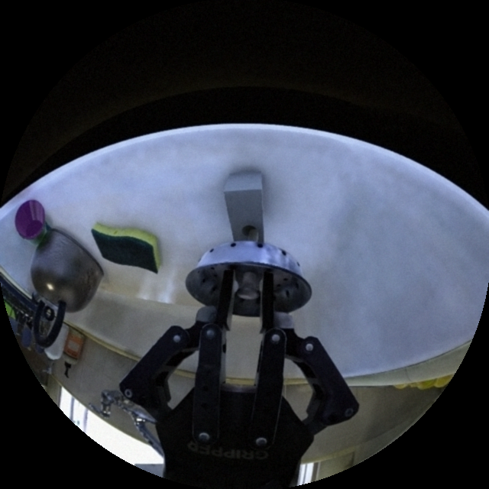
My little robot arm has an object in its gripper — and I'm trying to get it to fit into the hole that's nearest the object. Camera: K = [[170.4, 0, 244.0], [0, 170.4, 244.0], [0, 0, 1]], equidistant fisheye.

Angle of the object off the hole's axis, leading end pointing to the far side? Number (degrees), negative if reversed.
-1
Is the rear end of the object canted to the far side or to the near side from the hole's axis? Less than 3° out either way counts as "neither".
neither
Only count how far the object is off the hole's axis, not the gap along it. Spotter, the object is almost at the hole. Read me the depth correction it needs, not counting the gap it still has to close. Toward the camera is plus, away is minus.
-2.0 mm
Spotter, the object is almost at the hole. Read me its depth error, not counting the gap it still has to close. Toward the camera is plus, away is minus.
+2.0 mm
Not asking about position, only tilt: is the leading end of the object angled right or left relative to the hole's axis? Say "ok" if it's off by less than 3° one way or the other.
ok
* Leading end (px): [253, 231]
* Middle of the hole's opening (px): [249, 231]
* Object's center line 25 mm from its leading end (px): [251, 254]
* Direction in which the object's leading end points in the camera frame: [0.10, -0.75, 0.66]
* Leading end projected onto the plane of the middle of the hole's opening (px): [253, 229]
